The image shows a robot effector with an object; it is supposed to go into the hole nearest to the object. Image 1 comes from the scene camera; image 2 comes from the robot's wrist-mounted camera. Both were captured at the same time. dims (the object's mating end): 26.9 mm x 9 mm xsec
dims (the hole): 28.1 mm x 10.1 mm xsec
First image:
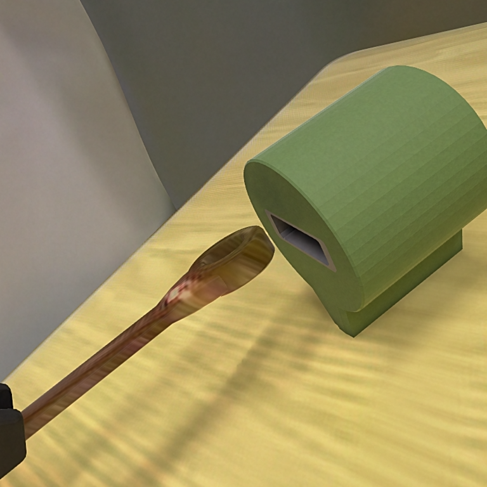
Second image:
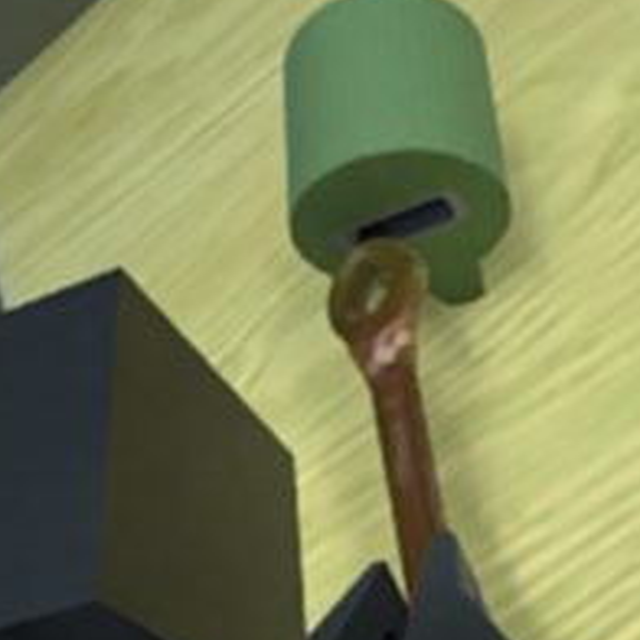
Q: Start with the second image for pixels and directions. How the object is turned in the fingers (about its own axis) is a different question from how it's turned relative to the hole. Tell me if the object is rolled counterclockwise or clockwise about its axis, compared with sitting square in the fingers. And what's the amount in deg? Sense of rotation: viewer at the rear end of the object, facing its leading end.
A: 23 degrees counterclockwise
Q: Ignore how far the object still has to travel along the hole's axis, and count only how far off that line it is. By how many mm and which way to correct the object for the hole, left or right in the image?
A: 9 mm right
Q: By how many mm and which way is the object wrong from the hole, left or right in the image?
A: 9 mm left
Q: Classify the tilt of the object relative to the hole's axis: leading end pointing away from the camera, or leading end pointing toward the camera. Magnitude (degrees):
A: 3 degrees away
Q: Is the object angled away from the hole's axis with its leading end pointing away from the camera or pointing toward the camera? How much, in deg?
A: 3 degrees away
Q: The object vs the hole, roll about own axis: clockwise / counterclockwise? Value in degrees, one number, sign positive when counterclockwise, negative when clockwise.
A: 15
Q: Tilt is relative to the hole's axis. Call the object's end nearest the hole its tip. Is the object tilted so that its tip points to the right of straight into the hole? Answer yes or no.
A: no
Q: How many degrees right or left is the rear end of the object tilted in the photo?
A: 5° right.
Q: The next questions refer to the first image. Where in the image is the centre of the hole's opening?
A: [298, 238]
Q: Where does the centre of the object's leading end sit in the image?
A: [264, 235]
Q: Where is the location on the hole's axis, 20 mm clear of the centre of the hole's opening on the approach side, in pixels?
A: [246, 277]
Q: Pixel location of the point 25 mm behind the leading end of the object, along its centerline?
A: [201, 284]
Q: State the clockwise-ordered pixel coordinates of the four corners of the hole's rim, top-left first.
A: [269, 213], [318, 240], [330, 267], [281, 237]
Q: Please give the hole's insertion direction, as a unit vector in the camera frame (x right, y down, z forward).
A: [0.79, -0.58, 0.19]
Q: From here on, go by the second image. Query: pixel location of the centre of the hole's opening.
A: [400, 226]
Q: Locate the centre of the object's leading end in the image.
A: [368, 252]
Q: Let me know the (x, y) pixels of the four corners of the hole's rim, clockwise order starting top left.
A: [342, 235], [442, 195], [459, 217], [361, 254]
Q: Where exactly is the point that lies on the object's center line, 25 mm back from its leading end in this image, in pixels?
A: [384, 333]
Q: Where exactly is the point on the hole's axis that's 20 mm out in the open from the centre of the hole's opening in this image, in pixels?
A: [407, 292]
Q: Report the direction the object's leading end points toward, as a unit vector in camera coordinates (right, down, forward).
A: [-0.15, -0.86, 0.49]
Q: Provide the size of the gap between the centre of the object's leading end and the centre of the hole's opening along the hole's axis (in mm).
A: 7
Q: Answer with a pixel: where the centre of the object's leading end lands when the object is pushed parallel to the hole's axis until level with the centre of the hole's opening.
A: [366, 230]
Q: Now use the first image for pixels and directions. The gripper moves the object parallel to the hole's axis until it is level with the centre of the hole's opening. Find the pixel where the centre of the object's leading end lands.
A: [281, 223]
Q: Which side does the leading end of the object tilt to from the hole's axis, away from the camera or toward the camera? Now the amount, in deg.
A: 5 degrees away
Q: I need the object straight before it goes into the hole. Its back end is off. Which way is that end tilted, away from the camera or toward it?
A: Toward the camera.
